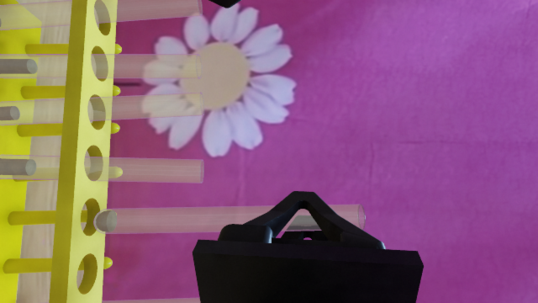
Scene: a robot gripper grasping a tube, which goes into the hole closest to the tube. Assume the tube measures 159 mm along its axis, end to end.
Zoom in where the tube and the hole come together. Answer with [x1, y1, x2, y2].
[50, 140, 170, 260]
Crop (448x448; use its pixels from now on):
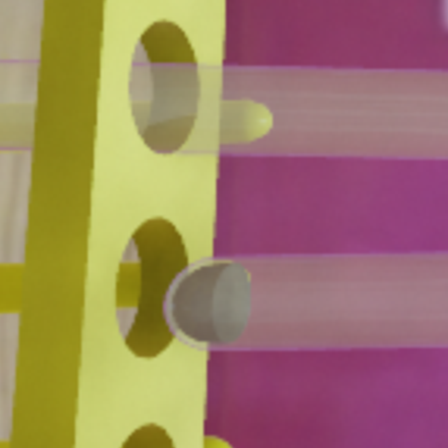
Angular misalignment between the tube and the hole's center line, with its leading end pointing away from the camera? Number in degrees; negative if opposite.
+2
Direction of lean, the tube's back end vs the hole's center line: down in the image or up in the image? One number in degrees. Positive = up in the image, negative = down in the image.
-1
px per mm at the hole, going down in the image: 6.4
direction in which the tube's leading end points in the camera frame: [-1.00, 0.02, 0.02]
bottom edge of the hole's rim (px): (148, 359)
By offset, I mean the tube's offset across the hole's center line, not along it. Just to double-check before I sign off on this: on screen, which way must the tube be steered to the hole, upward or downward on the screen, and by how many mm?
Upward, 2.7 mm
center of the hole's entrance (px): (154, 287)
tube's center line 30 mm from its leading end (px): (355, 300)
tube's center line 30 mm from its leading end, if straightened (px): (357, 298)
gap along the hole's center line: 2.0 mm
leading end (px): (170, 303)
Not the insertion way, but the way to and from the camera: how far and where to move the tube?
1.6 mm closer to the camera
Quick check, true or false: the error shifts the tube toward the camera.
False
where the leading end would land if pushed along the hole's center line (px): (158, 304)
